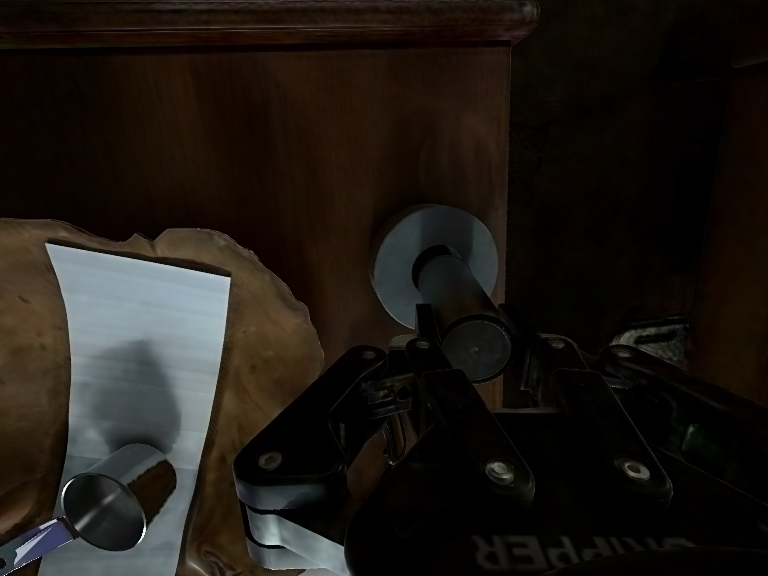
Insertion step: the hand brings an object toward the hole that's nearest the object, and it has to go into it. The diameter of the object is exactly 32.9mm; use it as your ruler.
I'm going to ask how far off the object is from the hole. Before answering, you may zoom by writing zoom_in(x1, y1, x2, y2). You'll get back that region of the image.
zoom_in(370, 180, 600, 410)
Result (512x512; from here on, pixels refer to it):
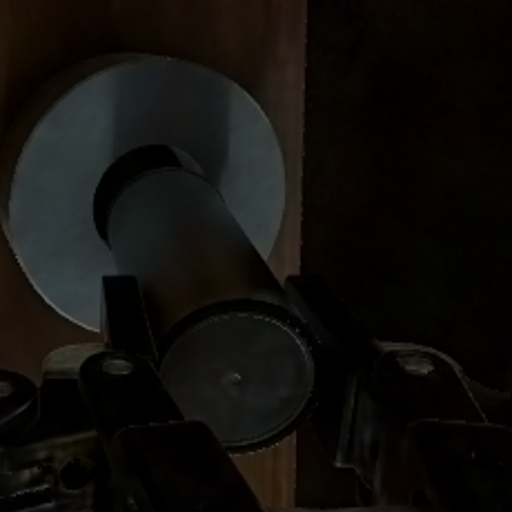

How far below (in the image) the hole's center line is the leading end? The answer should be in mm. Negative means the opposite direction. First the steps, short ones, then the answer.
Leading end at [166, 225], hole at [152, 205]
Gap along the axis ≈ 5.8 mm
Pushed straight in, it lands at [159, 219]
Its miss has a component of 14.9 px toward the bottom of the picture
Scale that way ≈ 3.52 px/mm
Offset = 14.9 / 3.52 = 4.2 mm
So: 4.2

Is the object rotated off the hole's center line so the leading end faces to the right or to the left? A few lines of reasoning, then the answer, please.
Leading end at [166, 225]
50 mm back along its center line: [202, 306]
If it were straight, that would be at [244, 284]
The difference has a component of 38.9 px to the left
At about 4.47 px/mm, that's 38.9 / 4.47 = 8.7 mm
Its back end leans asin(8.7 / 50) = 10° that way, so its leading end points to the right
So: right

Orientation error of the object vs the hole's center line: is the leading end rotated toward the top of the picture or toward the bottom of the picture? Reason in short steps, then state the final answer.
Leading end at [166, 225]
50 mm back along its center line: [202, 306]
If it were straight, that would be at [244, 284]
The difference has a component of 21.1 px toward the bottom of the picture
At about 4.46 px/mm, that's 21.1 / 4.46 = 4.7 mm
Its back end leans asin(4.7 / 50) = 5° that way, so its leading end points toward the top of the picture
So: up

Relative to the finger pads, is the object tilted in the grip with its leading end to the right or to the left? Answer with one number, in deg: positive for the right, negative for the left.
-1
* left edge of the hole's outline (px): [92, 207]
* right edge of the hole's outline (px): [209, 202]
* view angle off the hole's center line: 23°
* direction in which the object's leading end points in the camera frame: [0.00, -0.37, 0.93]
